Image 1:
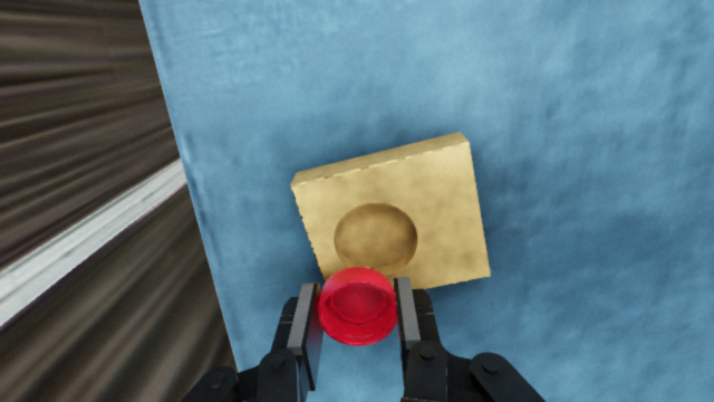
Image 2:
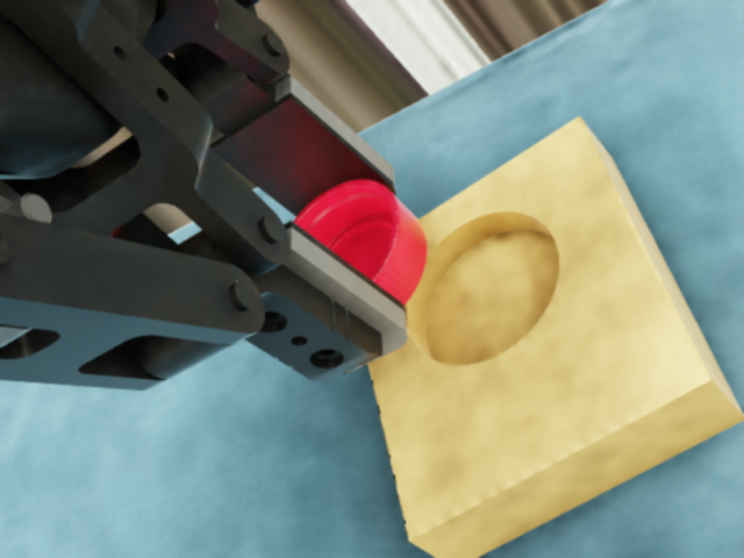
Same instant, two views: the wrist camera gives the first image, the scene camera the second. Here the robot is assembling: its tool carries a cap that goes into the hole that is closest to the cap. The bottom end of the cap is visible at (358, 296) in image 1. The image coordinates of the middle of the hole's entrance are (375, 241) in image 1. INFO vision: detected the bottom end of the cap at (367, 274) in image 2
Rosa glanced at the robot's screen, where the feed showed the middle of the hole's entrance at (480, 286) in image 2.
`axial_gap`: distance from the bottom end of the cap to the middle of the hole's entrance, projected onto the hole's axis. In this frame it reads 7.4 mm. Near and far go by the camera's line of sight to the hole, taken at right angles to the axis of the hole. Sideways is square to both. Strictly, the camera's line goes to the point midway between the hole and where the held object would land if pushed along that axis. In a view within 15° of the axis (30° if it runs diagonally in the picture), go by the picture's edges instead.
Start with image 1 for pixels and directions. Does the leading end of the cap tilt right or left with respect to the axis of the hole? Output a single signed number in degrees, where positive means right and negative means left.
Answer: -1
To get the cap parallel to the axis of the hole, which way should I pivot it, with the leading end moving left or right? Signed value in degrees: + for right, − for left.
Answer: +1
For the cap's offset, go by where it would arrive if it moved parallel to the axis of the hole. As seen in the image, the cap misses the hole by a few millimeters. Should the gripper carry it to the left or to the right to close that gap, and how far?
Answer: To the right, 7.2 mm
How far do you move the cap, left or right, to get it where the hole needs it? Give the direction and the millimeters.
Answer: 7.2 mm right
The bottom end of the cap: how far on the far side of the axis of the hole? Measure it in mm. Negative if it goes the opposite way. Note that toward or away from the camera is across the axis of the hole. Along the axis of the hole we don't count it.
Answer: +23.2
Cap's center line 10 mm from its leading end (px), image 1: (357, 311)
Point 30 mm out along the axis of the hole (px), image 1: (376, 282)
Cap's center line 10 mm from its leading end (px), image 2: (339, 251)
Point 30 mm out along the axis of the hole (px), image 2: (398, 208)
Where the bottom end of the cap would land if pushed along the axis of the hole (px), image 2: (387, 291)
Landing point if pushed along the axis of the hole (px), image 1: (358, 286)
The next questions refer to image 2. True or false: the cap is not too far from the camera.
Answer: False
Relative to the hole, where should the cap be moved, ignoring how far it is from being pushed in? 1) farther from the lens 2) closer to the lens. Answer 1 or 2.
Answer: 2
